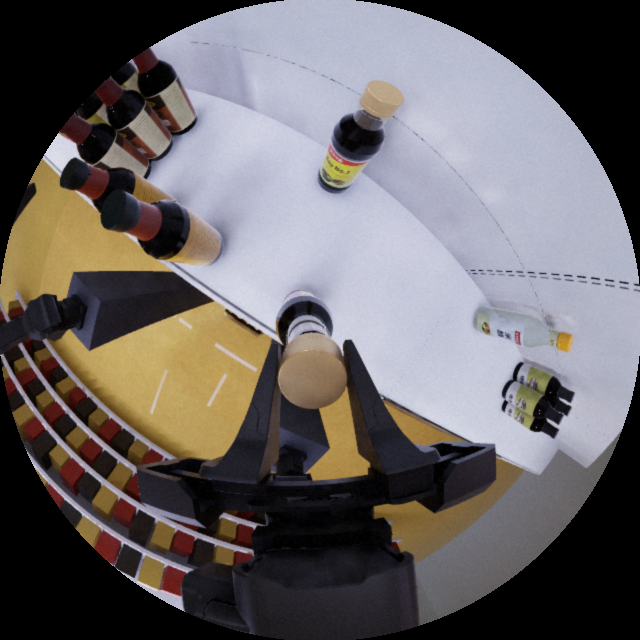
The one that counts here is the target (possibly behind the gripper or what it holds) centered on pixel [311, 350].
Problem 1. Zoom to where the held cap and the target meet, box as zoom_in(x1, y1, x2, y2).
zoom_in(260, 310, 360, 410)
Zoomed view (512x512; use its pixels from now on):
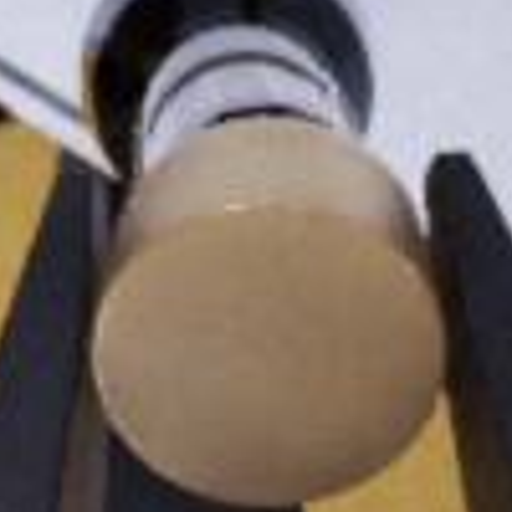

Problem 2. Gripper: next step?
Swing the held cap's tail end 6.4° right and 3.6° to the near side, pivoting on its leading end. Move the held cap 1.6 mm right. Then push it straight on.
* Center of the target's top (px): [264, 209]
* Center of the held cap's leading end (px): [269, 262]
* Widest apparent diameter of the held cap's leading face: 310 px
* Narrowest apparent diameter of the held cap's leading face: 279 px
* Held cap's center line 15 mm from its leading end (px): [274, 324]
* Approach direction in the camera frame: [-0.15, -0.18, 0.97]
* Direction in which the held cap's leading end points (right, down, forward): [-0.06, -0.28, 0.96]
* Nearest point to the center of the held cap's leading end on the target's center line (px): [283, 260]
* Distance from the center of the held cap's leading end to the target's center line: 1.6 mm
